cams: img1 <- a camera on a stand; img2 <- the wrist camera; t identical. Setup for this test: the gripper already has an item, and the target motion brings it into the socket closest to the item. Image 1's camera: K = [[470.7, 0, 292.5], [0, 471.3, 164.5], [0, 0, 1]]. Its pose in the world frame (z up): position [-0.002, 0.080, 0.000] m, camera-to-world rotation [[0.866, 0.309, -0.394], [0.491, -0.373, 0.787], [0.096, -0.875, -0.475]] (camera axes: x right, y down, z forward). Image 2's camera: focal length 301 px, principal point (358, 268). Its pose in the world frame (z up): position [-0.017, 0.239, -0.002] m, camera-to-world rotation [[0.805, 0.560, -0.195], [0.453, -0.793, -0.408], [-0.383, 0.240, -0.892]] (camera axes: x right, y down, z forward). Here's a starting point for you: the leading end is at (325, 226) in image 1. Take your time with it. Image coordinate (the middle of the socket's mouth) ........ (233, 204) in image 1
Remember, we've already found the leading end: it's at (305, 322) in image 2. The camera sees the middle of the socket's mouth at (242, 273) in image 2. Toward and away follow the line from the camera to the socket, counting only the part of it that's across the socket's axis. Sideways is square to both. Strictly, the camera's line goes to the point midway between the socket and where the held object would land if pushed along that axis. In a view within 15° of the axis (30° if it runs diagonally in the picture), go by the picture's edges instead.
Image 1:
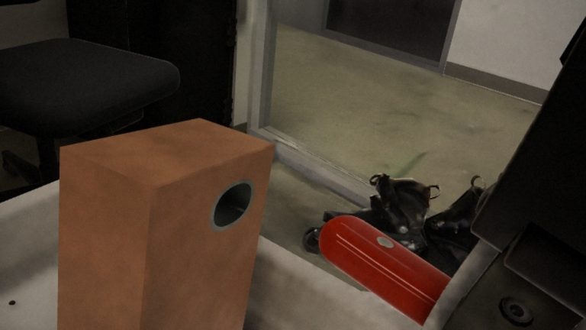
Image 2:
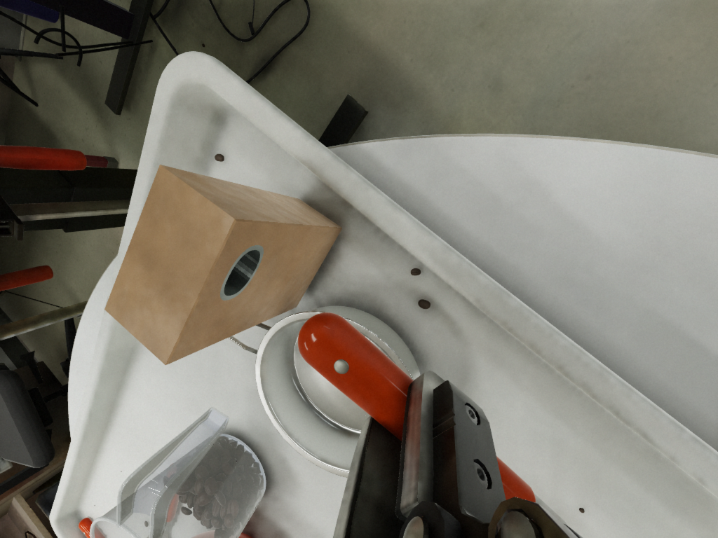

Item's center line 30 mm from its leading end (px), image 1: (421, 291)
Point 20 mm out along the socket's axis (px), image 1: (291, 228)
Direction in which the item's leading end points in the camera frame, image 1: [-0.75, -0.47, 0.46]
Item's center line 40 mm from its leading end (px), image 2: (402, 407)
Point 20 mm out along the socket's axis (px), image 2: (286, 307)
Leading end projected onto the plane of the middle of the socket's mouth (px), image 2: (237, 270)
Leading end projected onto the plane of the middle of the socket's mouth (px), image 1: (238, 191)
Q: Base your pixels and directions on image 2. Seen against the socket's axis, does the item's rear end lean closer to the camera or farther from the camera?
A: Farther
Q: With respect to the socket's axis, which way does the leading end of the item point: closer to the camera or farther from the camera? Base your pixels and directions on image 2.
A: Closer
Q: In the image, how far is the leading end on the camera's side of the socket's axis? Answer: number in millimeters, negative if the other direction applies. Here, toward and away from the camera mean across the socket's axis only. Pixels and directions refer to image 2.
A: +4.2
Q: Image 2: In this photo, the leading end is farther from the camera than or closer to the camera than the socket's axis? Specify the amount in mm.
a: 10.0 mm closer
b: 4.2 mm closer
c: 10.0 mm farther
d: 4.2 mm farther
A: b
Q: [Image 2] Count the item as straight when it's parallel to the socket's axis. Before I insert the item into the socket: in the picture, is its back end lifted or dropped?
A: Dropped
